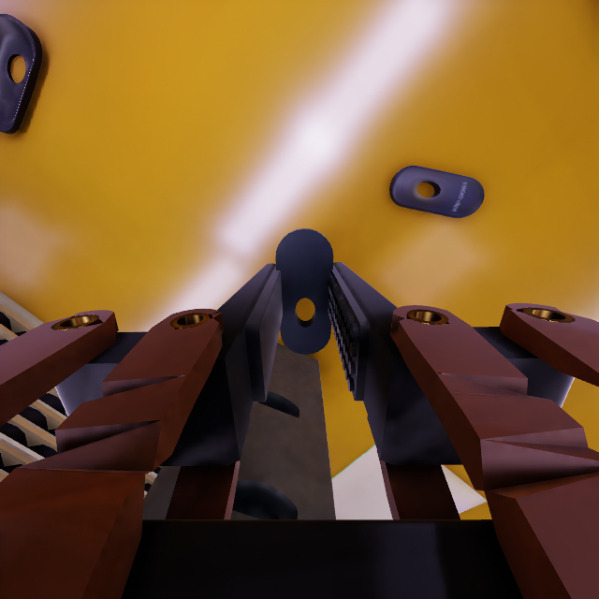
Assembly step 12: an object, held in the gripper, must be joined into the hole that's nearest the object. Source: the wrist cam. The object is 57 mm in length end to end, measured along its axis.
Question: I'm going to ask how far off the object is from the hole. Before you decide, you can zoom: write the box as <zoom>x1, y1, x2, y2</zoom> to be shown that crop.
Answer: <zoom>170, 200, 440, 470</zoom>
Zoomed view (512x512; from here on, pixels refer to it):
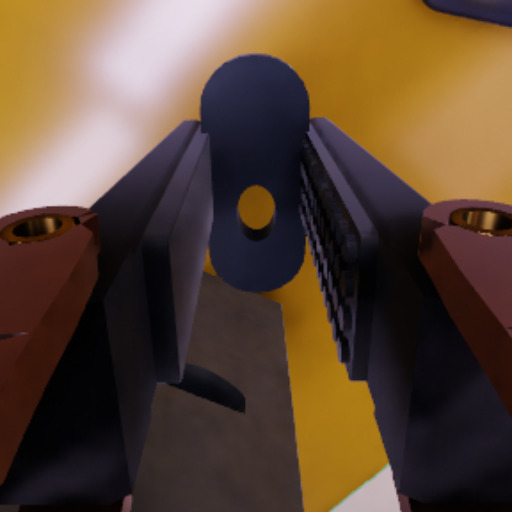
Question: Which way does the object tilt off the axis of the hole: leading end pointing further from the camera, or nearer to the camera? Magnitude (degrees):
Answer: 10 degrees further
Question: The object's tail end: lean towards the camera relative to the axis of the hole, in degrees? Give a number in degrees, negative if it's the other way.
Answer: +10
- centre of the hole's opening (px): [201, 381]
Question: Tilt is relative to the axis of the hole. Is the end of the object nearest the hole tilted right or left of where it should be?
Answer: right
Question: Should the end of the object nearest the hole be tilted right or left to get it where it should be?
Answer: left
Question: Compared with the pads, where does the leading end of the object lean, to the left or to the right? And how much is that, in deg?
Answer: 0 degrees
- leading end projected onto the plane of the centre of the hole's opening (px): [201, 387]
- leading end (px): [257, 286]
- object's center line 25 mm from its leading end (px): [256, 195]
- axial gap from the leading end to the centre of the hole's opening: 35.7 mm
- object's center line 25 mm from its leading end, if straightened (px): [303, 203]
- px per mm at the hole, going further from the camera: 2.5
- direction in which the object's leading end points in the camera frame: [0.02, 0.93, 0.36]
